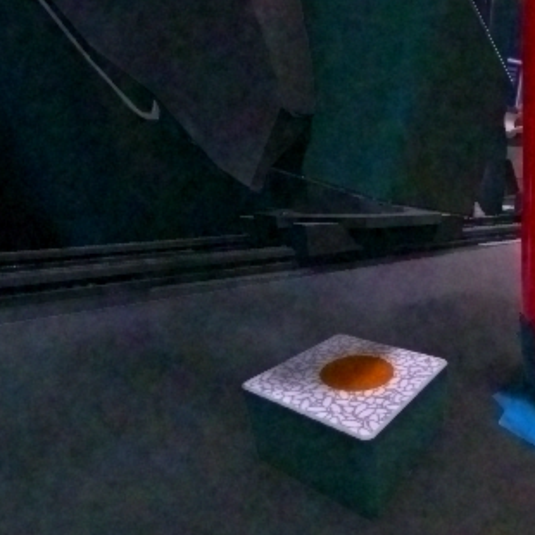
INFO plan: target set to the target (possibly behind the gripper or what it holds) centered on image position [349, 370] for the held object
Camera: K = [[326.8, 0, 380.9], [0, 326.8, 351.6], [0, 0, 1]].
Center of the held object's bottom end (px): (346, 185)
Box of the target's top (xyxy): [235, 331, 451, 441]
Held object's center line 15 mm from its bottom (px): (365, 79)
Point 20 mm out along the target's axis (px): (343, 289)
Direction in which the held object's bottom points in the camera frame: [-0.25, 0.85, 0.46]
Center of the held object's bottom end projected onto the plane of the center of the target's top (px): (359, 381)
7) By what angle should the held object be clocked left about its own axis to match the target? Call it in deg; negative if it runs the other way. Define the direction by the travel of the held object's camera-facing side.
3.0
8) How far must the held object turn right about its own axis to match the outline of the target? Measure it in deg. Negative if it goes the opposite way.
-3.0
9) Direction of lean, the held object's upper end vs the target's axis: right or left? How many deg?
15.5 deg right
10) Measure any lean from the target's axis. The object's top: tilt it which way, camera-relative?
Away from the camera.
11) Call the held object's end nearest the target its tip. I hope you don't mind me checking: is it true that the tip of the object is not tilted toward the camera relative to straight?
Yes
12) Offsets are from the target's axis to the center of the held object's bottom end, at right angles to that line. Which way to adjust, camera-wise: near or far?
Far.
